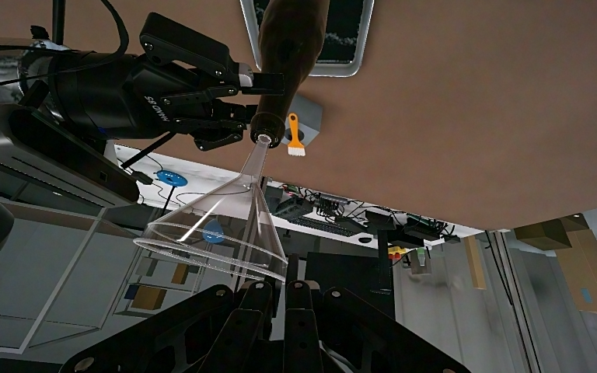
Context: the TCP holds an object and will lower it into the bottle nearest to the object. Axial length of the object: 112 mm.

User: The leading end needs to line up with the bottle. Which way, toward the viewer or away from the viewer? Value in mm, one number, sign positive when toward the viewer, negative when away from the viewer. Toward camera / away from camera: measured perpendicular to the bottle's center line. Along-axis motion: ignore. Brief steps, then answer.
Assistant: Leading end at [264, 138], bottle at [265, 139]
Gap along the axis ≈ 1.7 mm
Pushed straight in, it lands at [265, 137]
Its miss has a component of 2.0 px toward the viewer
Scale that way ≈ 0.67 px/mm
Offset = 2.0 / 0.67 = 3.0 mm
Answer: -3.0
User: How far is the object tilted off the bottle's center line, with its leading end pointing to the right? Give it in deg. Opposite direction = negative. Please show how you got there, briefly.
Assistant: Leading end at [264, 138]
50 mm back along its center line: [246, 186]
If it were straight, that would be at [251, 187]
The difference has a component of 5.6 px to the left
At about 1.29 px/mm, that's 5.6 / 1.29 = 4.3 mm
Its rear end leans asin(4.3 / 50) = 5° that way, so its leading end points to the right
Answer: 5
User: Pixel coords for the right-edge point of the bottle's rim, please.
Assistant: [275, 142]
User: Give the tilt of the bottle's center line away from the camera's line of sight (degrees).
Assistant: 53
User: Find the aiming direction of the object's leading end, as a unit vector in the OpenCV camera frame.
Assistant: [0.22, -0.86, 0.46]
